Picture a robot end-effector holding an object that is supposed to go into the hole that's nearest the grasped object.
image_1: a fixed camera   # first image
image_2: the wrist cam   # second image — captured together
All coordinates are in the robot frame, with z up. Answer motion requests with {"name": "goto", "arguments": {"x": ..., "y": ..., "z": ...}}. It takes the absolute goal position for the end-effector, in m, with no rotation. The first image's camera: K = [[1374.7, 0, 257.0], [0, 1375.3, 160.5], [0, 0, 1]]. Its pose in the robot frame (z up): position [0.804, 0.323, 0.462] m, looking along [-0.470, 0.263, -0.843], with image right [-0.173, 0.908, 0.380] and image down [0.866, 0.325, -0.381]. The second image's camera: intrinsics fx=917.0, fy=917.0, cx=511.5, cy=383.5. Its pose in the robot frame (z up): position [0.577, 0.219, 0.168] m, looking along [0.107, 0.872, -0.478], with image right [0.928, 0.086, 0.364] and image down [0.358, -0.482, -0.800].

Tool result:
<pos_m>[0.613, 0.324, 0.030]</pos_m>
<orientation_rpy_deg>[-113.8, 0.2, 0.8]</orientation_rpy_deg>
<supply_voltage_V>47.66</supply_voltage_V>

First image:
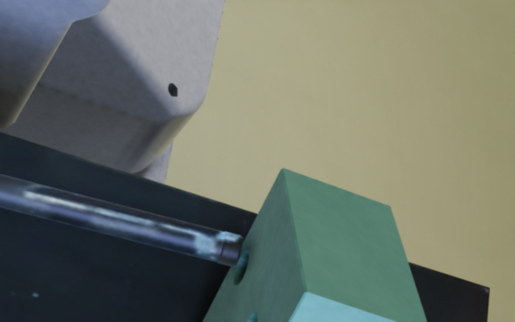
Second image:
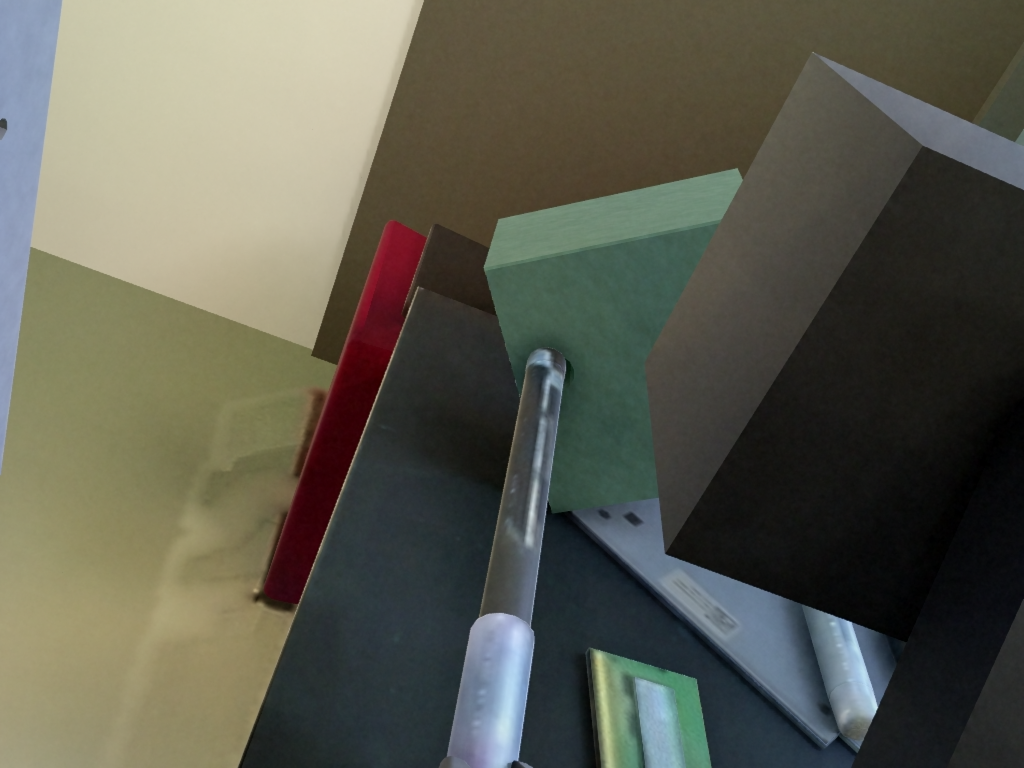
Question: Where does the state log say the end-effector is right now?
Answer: [0.613, 0.324, 0.030]
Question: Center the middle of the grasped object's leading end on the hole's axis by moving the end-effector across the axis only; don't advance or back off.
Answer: {"name": "goto", "arguments": {"x": 0.616, "y": 0.324, "z": 0.025}}
